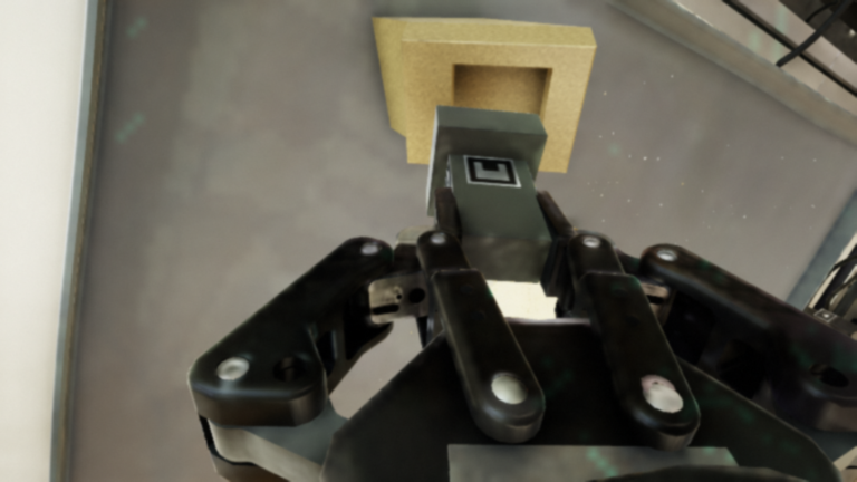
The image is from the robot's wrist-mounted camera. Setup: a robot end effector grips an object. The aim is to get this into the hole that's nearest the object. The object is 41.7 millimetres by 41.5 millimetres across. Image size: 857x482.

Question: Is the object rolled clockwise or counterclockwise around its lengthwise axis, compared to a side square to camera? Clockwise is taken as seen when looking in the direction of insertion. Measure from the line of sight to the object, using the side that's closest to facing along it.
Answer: clockwise

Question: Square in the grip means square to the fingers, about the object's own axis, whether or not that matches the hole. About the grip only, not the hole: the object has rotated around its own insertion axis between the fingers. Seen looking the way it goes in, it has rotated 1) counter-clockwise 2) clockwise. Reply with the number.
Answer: 2

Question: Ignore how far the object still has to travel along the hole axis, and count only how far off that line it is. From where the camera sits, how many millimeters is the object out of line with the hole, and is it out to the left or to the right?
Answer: 7 mm, to the left

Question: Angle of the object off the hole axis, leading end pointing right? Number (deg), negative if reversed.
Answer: -8

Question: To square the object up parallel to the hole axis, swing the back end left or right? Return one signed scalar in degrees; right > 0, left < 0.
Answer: -8

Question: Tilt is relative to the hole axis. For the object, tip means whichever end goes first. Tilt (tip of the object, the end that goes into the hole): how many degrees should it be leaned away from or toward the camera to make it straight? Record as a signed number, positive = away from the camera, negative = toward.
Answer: -5°

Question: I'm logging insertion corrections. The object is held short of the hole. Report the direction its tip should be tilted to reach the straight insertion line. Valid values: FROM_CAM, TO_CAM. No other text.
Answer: TO_CAM

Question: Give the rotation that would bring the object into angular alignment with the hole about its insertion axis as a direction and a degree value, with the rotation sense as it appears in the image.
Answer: anticlockwise 6 deg

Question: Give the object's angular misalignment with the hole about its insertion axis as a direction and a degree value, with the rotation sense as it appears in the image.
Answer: clockwise 6 deg

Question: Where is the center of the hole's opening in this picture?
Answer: (497, 111)

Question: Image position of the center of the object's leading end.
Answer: (479, 155)

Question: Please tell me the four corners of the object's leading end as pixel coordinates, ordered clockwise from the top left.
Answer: (436, 104), (538, 113), (516, 198), (426, 192)

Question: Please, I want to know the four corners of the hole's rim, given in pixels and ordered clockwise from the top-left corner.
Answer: (451, 63), (553, 67), (537, 153), (450, 148)

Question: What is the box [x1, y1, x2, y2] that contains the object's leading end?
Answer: [426, 104, 538, 198]

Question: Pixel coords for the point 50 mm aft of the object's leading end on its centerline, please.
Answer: (493, 227)

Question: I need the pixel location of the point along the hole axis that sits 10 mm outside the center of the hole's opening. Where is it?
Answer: (497, 122)

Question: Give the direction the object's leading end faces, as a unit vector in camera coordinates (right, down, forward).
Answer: [-0.02, -0.64, 0.77]

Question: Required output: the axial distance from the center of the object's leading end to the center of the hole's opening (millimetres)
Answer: 36 mm

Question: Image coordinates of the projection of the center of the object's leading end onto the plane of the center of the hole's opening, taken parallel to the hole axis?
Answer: (482, 112)
